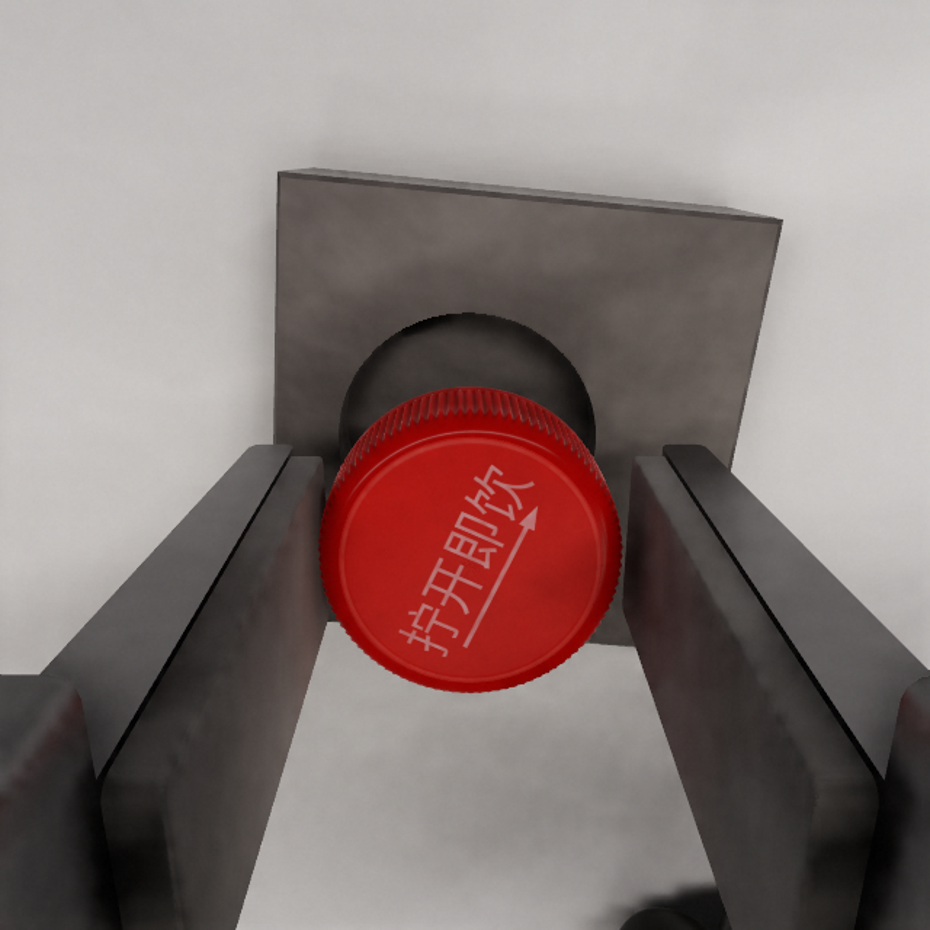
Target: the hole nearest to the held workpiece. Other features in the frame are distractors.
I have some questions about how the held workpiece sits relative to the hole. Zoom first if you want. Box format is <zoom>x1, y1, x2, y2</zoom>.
<zoom>220, 200, 700, 680</zoom>
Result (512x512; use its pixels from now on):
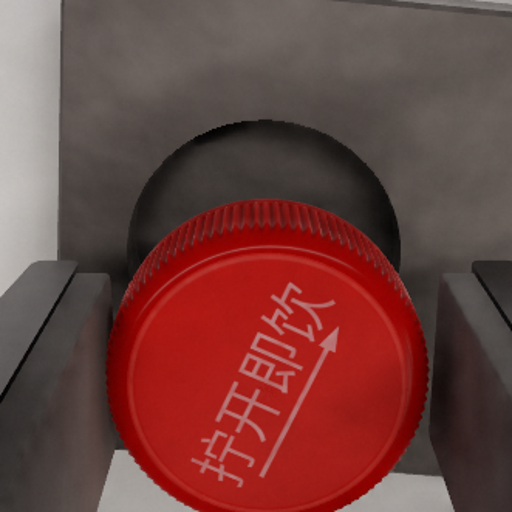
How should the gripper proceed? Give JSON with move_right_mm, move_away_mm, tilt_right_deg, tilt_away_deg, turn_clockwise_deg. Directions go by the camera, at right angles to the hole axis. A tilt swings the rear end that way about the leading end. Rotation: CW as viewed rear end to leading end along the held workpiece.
{"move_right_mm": -0.4, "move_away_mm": -4.1, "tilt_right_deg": -1, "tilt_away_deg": 4, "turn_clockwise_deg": 0}
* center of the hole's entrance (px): [263, 257]
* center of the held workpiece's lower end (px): [265, 341]
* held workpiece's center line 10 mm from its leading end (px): [267, 378]
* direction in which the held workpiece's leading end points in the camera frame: [-0.01, -0.28, 0.96]
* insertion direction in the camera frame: [0.01, -0.34, 0.94]
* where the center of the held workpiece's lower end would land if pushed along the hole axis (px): [266, 290]
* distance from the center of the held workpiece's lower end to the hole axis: 4 mm
